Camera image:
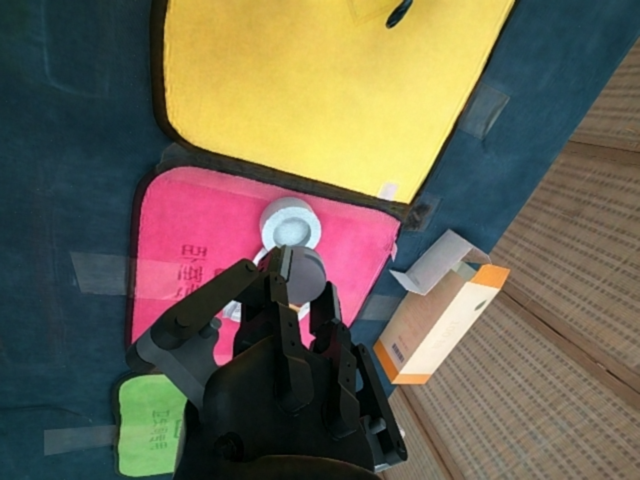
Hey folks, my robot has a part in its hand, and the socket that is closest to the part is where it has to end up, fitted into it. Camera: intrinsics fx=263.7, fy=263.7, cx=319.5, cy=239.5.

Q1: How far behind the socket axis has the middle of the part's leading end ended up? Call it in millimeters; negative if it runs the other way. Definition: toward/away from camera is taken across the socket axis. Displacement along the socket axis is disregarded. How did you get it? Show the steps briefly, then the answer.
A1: Leading end at (298,268), socket at (292,234)
Gap along the axis ≈ 77.2 mm
Pushed straight in, it lands at (282,224)
Its miss has a component of 13.3 px toward the viewer
Scale that way ≈ 0.85 px/mm
Offset = 13.3 / 0.85 = 15.6 mm
Final answer: -15.6
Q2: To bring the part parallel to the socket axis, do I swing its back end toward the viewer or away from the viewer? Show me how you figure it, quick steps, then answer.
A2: Leading end at (298,268)
20 mm back along its center line: (299,282)
If it were straight, that would be at (304,284)
The difference has a component of 3.2 px toward the viewer
At about 1.07 px/mm, that's 3.2 / 1.07 = 3.0 mm
Its back end leans asin(3.0 / 20) = 9° that way, so its leading end points away from the viewer
Final answer: away
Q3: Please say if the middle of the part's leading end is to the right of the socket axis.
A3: no
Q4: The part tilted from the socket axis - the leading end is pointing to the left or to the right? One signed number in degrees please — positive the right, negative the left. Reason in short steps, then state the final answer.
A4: Leading end at (298,268)
20 mm back along its center line: (299,282)
If it were straight, that would be at (304,284)
The difference has a component of 3.7 px to the left
At about 1.42 px/mm, that's 3.7 / 1.42 = 2.6 mm
Its back end leans asin(2.6 / 20) = 7° that way, so its leading end points to the right
Final answer: 7
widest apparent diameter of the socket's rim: 39 px
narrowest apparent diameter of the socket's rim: 33 px
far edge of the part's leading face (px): (305,288)
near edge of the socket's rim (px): (286,218)
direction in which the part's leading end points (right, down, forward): [-0.11, -0.41, 0.91]
